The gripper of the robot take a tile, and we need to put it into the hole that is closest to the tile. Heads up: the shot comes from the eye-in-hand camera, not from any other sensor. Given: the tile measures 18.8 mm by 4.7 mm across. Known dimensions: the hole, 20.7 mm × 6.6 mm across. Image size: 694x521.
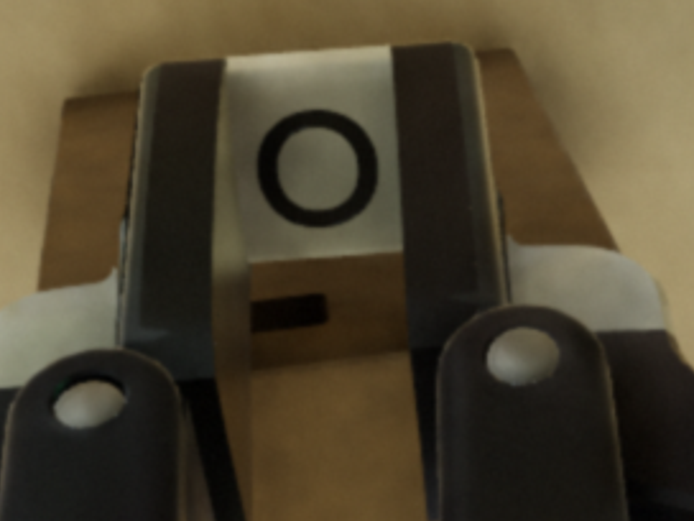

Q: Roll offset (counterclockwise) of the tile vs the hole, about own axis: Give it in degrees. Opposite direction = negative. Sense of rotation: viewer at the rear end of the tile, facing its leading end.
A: -6

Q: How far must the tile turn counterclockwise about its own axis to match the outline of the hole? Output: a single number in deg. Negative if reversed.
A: 6

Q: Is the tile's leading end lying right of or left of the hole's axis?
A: right

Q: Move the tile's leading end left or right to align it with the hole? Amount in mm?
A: 10.6 mm left

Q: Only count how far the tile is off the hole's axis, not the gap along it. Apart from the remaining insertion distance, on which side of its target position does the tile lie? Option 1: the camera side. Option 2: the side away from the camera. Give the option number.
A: 1

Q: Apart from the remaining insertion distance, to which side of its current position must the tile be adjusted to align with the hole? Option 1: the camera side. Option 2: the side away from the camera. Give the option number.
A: 2

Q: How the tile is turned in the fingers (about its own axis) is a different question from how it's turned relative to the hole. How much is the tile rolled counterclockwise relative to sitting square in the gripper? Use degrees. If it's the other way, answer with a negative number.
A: -1
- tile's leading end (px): (326, 249)
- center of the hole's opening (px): (219, 321)
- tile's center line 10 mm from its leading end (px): (315, 149)
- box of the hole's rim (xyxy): [108, 292, 331, 352]
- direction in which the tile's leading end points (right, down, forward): [0.07, 0.93, 0.36]
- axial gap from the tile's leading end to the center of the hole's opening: 7.0 mm
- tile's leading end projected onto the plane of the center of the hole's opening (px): (333, 317)
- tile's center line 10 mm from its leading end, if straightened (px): (315, 150)
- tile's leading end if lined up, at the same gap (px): (210, 254)
